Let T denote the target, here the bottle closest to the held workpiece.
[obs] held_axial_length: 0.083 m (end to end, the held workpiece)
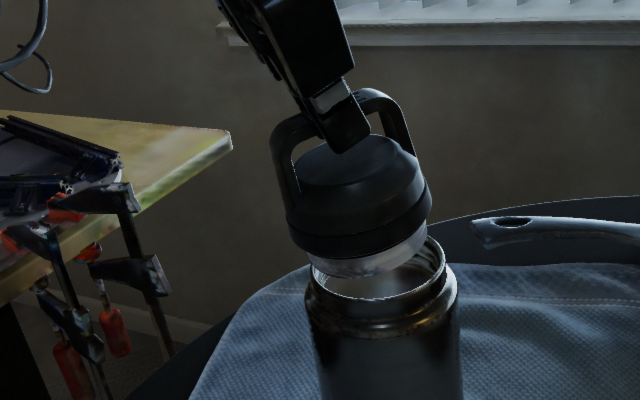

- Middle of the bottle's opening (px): (376,259)
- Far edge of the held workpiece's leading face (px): (363,209)
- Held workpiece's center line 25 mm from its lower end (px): (356,202)
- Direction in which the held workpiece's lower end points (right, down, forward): [0.26, 0.84, 0.48]
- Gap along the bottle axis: 6.0 mm
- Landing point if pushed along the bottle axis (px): (368,249)
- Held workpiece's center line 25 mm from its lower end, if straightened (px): (362,200)
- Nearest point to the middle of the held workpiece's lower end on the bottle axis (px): (375,250)

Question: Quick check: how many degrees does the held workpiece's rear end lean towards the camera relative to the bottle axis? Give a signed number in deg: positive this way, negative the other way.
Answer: 2

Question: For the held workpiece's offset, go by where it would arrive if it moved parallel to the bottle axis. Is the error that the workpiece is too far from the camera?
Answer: Yes

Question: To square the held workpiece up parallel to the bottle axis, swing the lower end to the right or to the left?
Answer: Left
